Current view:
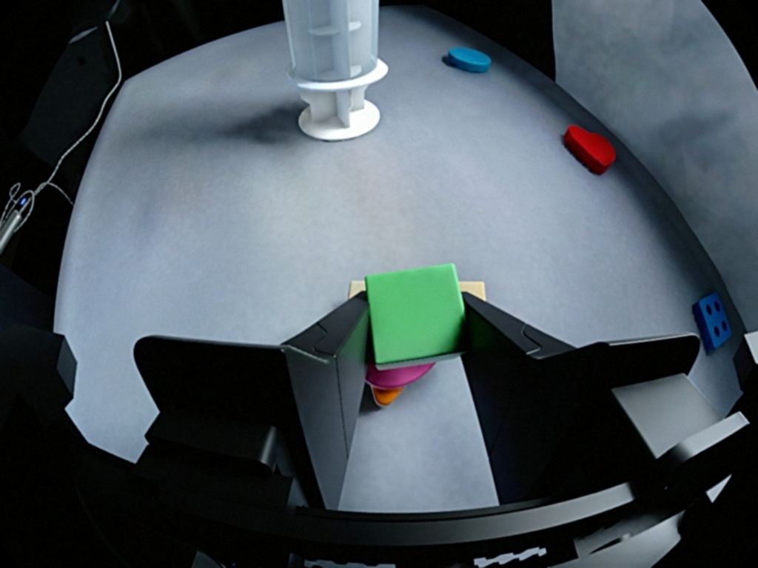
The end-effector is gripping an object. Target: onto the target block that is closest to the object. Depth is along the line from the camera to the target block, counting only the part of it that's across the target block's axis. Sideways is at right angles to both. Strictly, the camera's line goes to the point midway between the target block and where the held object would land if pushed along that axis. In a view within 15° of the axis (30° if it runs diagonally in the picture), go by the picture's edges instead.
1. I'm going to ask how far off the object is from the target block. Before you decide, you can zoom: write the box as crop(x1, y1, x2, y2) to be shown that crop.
crop(280, 160, 580, 460)
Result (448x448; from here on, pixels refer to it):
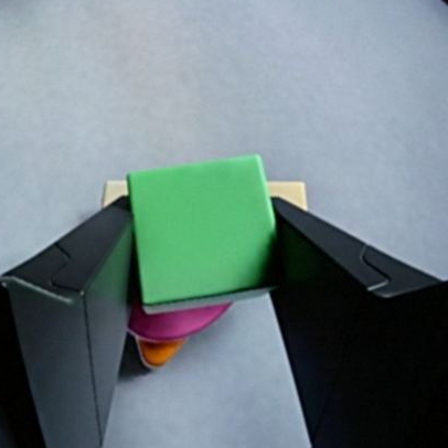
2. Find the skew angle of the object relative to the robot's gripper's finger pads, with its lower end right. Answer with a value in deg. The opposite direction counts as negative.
+1
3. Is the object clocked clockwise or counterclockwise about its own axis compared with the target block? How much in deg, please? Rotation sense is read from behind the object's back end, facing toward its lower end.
Counterclockwise, 7°
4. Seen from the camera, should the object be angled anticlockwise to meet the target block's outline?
No
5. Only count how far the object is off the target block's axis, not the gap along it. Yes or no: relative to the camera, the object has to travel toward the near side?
No
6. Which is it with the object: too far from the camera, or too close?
Too close to the camera, 11.7 mm.
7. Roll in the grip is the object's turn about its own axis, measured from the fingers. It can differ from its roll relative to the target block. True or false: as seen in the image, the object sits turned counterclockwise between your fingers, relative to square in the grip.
True
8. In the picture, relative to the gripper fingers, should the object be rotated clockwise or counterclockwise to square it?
It should be rotated clockwise.
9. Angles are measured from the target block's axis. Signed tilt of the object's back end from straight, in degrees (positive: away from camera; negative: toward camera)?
-8°
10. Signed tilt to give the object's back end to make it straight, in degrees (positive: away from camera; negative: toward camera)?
+8°
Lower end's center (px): (196, 252)
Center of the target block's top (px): (206, 217)
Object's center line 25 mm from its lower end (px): (204, 228)
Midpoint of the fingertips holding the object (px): (193, 217)
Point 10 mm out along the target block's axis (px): (211, 201)
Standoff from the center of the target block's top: 3.7 mm
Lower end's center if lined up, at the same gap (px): (208, 211)
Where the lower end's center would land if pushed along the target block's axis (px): (194, 256)
